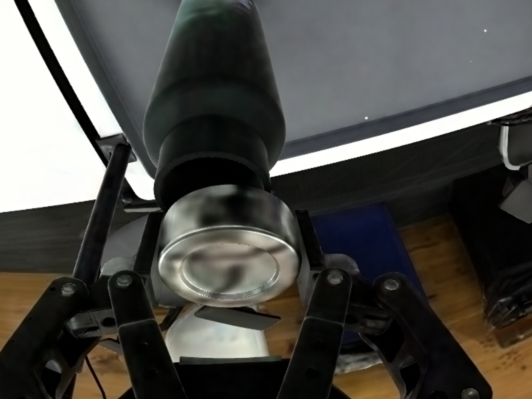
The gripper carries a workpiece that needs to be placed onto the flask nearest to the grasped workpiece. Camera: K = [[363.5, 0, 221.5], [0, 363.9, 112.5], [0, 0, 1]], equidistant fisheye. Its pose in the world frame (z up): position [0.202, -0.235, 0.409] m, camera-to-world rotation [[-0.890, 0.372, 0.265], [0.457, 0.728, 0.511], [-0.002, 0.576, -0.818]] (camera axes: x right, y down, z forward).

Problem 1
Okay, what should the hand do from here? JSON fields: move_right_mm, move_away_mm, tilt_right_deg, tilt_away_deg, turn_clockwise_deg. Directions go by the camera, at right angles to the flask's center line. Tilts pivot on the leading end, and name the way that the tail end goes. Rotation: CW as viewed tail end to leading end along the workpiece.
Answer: {"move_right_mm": -7.0, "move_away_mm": -15.5, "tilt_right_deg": 0, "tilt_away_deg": 5, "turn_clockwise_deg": 0}
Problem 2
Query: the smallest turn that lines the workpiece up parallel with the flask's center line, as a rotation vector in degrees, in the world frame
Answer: [-4, 2, 0]
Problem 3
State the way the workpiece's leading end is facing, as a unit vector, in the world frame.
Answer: [0.04, 0.07, -1.00]
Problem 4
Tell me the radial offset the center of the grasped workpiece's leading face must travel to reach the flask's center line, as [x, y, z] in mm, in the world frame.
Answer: [-0.9, -17.0, 0.0]
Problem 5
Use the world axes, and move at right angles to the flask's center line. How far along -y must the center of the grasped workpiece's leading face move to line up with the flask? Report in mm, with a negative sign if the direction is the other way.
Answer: 17
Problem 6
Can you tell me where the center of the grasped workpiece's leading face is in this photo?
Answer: [228, 232]
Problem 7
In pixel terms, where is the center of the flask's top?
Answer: [212, 195]
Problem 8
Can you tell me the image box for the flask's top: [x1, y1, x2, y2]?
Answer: [153, 151, 271, 231]
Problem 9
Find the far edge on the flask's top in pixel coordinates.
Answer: [212, 231]
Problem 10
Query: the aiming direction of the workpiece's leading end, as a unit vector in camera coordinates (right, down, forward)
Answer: [0.00, -0.50, 0.86]
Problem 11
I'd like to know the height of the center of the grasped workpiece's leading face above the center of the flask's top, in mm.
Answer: 7 mm
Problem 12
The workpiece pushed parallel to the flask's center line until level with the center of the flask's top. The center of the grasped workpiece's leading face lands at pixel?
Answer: [228, 219]
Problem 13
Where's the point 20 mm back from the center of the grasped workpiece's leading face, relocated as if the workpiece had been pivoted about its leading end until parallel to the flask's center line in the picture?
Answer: [229, 272]
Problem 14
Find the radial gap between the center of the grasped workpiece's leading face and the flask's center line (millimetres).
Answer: 17 mm
